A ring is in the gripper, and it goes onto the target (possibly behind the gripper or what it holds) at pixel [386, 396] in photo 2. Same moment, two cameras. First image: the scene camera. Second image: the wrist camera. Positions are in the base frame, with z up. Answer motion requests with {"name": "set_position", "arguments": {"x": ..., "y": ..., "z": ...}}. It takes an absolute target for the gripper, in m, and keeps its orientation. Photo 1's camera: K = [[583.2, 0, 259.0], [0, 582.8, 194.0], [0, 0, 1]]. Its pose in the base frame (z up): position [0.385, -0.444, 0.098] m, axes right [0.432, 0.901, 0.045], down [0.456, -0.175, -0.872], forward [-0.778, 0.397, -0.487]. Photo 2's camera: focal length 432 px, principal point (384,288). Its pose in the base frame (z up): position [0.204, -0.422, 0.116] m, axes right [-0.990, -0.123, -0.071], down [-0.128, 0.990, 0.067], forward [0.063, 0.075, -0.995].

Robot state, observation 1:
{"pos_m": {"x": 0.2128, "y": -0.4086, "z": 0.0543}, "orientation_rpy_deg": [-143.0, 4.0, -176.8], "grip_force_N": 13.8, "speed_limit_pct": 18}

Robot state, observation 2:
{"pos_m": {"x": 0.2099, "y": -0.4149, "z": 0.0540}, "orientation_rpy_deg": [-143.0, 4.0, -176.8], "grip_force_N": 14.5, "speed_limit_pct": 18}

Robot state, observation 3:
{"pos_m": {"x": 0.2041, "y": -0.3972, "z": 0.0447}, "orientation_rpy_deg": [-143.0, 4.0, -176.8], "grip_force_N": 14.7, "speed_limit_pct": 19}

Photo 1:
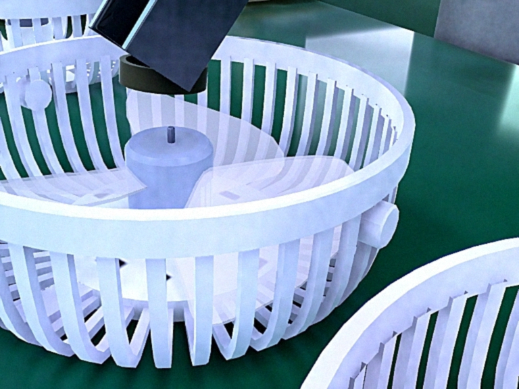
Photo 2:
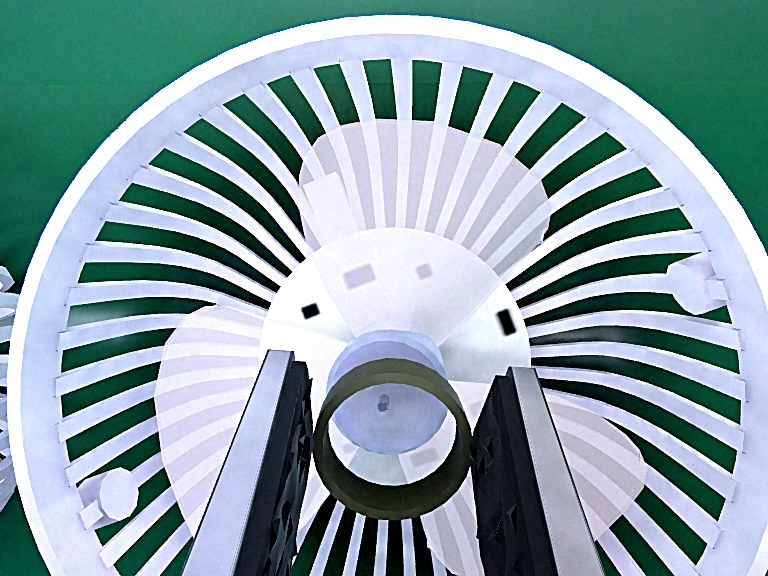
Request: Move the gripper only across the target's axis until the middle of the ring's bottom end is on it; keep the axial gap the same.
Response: {"name": "set_position", "arguments": {"x": 0.2063, "y": -0.3966, "z": 0.0447}}
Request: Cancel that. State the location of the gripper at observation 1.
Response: {"x": 0.2128, "y": -0.4086, "z": 0.0543}
